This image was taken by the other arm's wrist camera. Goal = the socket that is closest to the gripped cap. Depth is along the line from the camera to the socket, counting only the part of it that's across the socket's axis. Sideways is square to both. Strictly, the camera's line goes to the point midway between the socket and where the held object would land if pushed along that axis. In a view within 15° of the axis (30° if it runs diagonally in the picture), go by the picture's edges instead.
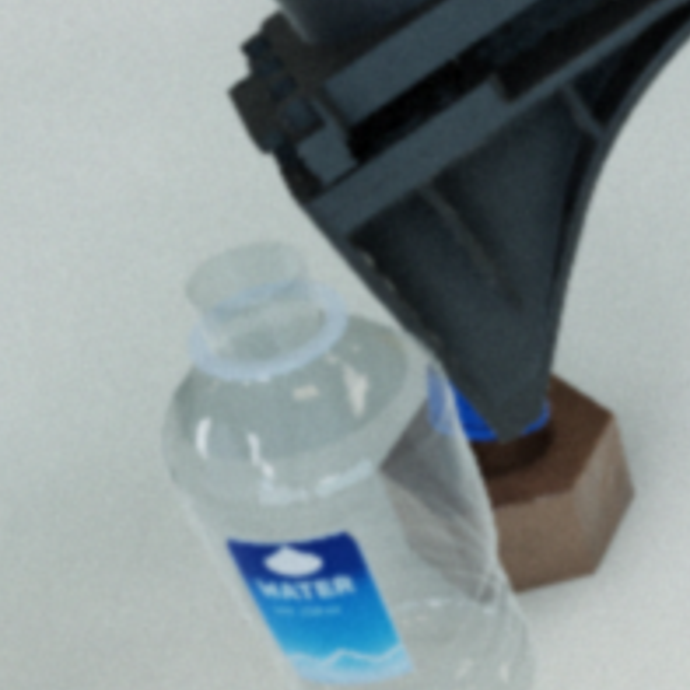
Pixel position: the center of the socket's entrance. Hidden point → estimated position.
(497, 439)
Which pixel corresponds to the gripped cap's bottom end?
(489, 417)
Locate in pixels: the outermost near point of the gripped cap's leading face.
(500, 439)
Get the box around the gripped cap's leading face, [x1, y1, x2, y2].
[429, 395, 548, 440]
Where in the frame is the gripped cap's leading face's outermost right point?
(547, 412)
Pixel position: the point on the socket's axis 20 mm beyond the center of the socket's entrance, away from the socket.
(478, 382)
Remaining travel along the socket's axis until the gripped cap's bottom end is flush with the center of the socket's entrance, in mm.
13 mm
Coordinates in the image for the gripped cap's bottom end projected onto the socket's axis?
(485, 403)
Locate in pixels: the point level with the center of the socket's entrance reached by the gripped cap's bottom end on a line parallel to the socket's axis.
(501, 453)
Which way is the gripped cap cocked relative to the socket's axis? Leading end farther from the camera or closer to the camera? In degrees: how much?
Closer, 15°
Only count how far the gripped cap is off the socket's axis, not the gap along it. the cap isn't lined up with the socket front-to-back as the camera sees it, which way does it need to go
back, away from the camera
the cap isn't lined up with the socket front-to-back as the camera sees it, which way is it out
forward, toward the camera
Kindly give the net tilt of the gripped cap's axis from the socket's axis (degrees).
19°
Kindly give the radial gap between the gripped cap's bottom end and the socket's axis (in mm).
6 mm
